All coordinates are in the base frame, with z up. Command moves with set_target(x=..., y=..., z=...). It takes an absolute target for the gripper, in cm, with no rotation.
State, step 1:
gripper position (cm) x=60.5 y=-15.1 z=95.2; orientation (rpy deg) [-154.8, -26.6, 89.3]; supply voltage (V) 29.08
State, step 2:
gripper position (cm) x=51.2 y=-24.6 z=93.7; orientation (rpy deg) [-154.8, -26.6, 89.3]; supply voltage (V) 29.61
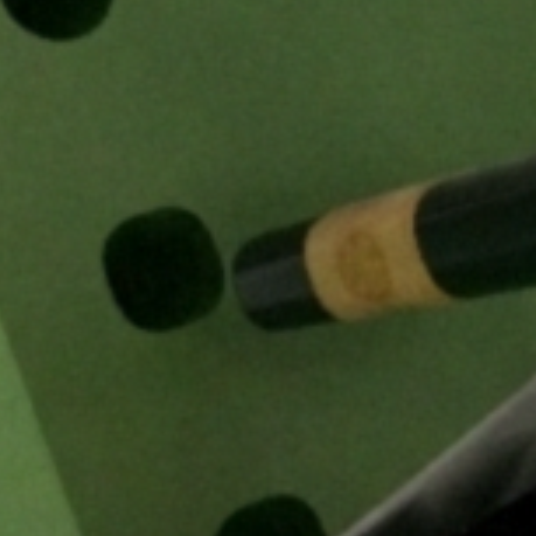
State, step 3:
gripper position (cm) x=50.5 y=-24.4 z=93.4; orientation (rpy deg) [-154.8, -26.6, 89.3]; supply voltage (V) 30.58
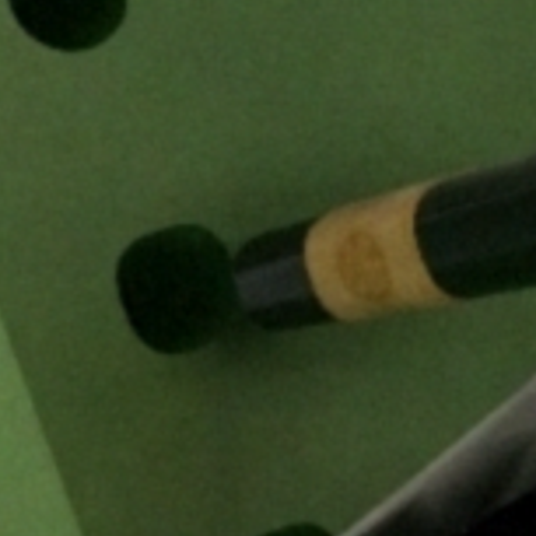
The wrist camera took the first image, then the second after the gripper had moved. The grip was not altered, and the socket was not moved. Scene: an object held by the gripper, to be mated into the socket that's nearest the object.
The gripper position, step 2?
x=51.2 y=-24.6 z=93.7

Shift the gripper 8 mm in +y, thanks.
set_target(x=50.5, y=-23.6, z=93.4)
